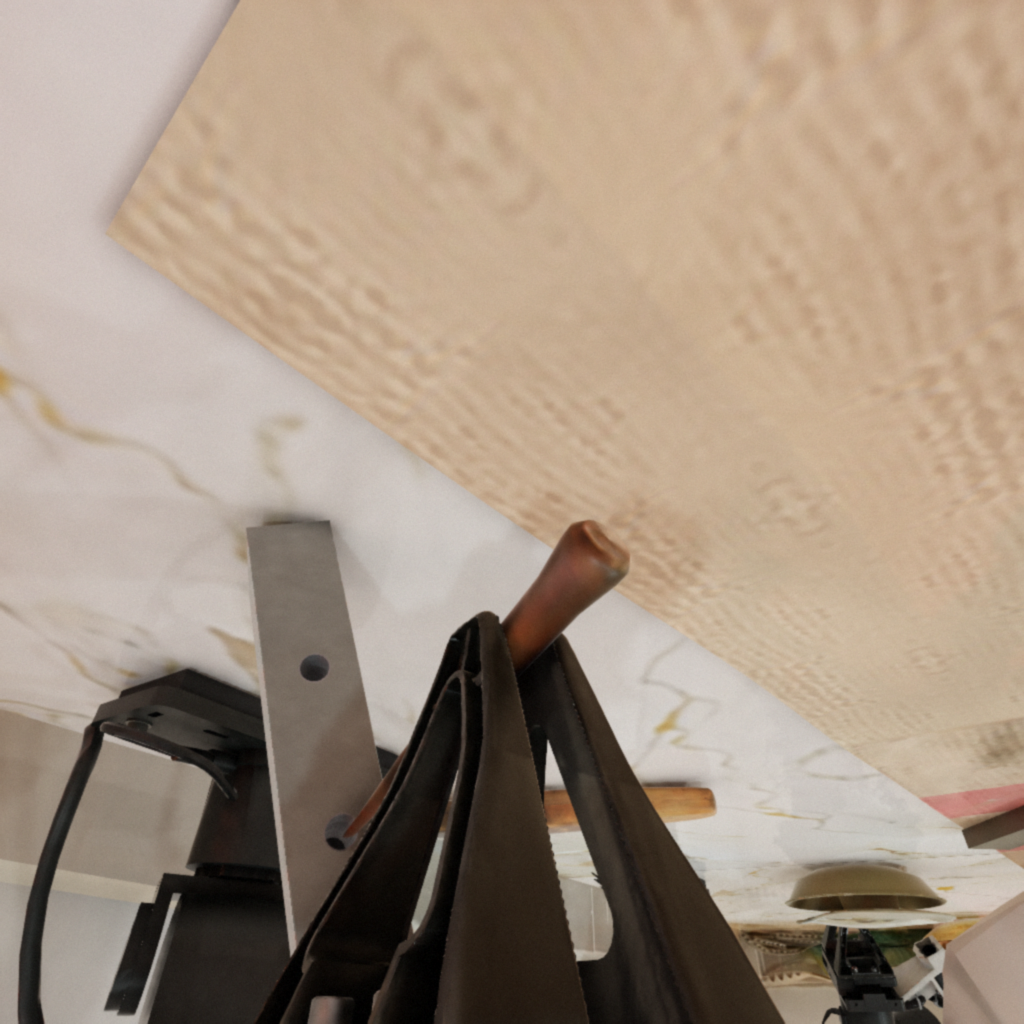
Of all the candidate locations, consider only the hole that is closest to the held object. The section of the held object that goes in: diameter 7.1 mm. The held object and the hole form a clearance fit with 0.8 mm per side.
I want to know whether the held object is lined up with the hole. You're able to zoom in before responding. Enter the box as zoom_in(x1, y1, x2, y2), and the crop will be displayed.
zoom_in(300, 770, 410, 880)
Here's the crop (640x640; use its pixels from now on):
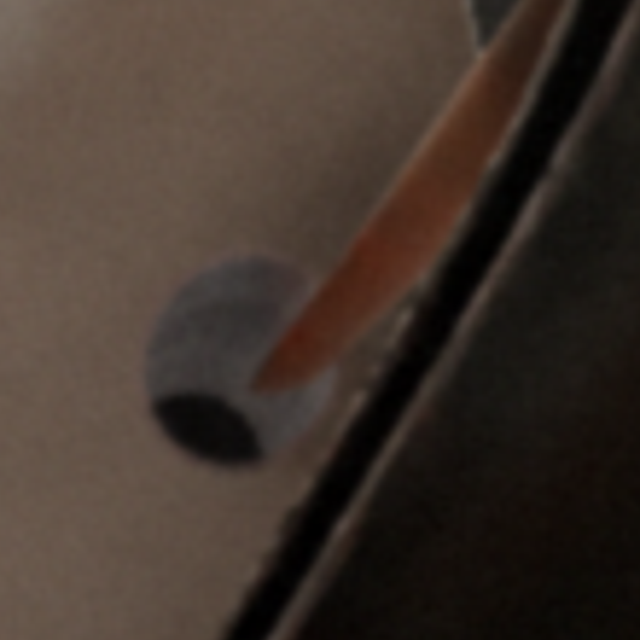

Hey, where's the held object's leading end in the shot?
(278, 386)

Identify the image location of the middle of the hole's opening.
(242, 359)

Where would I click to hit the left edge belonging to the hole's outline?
(146, 353)

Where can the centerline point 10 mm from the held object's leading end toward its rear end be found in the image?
(380, 270)

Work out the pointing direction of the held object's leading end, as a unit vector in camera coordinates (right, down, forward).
[-0.56, 0.72, 0.41]

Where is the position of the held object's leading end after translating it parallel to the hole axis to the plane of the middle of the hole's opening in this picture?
(271, 399)

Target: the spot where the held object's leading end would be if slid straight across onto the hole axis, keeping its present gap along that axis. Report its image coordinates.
(249, 345)

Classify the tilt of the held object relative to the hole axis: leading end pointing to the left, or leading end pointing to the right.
Left

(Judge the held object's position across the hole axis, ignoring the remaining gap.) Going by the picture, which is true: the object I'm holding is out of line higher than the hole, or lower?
lower

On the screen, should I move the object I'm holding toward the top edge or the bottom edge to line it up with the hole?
top

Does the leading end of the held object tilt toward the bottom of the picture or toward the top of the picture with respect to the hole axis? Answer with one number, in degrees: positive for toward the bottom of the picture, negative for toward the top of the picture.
19

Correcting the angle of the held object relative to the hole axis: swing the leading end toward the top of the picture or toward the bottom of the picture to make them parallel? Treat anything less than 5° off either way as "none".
Up
